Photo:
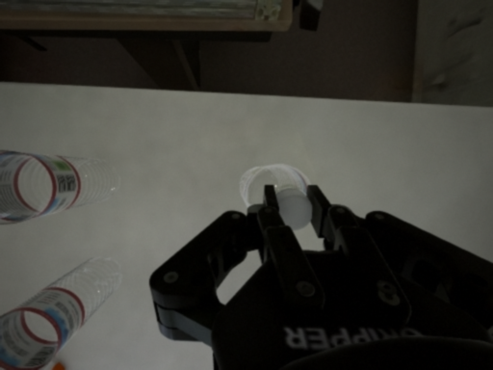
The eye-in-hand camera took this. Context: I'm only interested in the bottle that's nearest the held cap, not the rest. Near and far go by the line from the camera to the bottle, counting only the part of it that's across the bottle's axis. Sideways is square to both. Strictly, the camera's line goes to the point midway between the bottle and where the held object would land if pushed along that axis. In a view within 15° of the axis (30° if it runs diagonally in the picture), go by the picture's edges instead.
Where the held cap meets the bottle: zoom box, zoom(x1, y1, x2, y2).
zoom(230, 150, 330, 250)
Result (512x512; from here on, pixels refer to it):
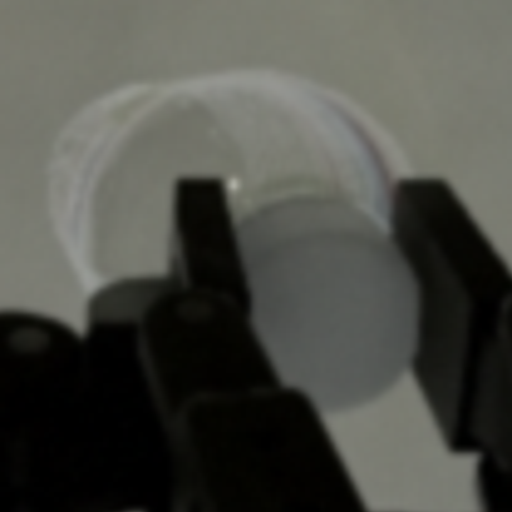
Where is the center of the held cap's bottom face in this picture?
(304, 286)
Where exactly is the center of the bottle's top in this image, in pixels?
(300, 268)
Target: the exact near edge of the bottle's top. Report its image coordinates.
(218, 223)
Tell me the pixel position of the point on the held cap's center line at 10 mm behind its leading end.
(317, 313)
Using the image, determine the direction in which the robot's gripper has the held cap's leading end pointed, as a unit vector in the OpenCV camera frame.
[0.01, -0.29, 0.96]
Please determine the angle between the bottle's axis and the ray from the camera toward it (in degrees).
18°
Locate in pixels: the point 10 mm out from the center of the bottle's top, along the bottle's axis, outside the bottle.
(319, 278)
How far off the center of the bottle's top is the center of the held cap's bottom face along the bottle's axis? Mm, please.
11.9 mm
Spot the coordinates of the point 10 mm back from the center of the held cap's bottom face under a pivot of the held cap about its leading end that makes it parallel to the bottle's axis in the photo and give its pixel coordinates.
(325, 297)
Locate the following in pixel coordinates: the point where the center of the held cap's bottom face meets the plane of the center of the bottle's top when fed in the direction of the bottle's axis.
(283, 273)
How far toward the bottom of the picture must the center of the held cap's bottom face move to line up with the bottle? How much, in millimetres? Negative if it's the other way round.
-2.0
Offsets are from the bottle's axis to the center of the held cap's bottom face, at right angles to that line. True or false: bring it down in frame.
False
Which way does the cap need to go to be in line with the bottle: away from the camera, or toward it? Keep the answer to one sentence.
It needs to go away from the camera.
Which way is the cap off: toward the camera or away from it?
Toward the camera, 2.0 mm.
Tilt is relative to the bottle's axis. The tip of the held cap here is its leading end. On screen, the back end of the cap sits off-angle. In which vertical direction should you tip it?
Up
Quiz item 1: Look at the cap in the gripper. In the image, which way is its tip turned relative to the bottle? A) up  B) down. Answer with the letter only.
A
